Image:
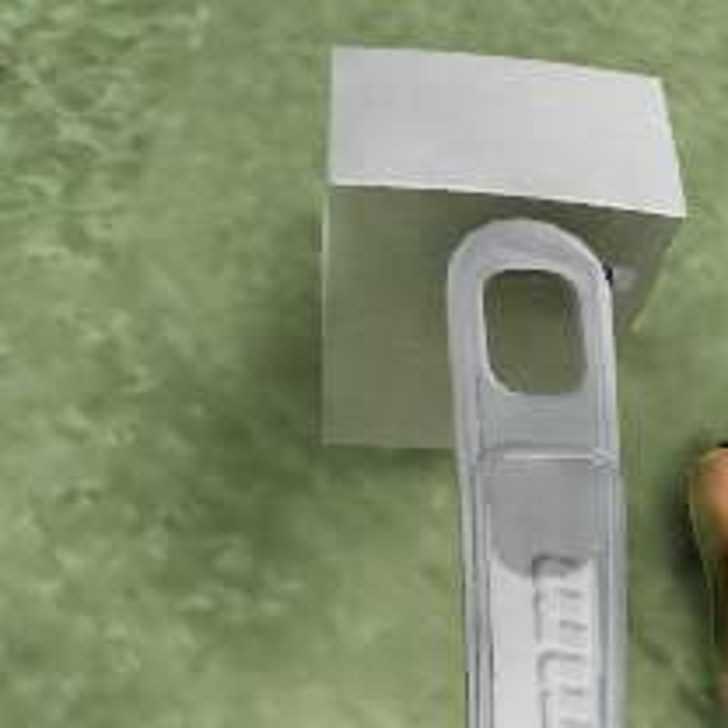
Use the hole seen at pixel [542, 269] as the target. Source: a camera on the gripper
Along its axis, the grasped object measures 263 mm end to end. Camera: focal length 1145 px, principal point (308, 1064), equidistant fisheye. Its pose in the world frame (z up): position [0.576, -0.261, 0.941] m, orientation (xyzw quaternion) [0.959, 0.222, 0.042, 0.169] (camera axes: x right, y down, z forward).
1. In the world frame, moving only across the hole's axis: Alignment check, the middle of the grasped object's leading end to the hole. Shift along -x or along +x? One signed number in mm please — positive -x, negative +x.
-8.3
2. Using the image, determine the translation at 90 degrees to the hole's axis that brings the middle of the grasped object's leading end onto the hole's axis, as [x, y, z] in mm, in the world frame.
[8.3, -2.4, -15.6]
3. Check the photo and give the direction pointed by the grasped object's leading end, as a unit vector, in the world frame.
[-0.44, 0.88, -0.15]
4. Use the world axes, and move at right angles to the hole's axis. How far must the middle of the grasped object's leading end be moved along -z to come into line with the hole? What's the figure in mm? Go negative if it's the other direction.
15.6
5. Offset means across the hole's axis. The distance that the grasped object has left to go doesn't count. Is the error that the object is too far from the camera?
No
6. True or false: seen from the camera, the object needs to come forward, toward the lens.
False
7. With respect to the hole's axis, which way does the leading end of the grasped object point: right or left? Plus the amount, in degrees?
1 degree right
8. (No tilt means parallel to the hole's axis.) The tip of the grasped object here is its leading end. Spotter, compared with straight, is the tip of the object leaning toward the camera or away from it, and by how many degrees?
Toward the camera, 11°
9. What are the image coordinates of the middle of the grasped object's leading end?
(522, 223)
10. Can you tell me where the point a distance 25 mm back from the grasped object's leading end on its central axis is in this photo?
(531, 364)
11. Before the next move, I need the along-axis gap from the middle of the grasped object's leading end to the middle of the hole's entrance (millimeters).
4.7
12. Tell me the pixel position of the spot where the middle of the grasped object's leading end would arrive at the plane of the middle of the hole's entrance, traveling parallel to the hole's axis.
(520, 202)
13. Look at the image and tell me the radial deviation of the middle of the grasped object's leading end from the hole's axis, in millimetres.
17.8
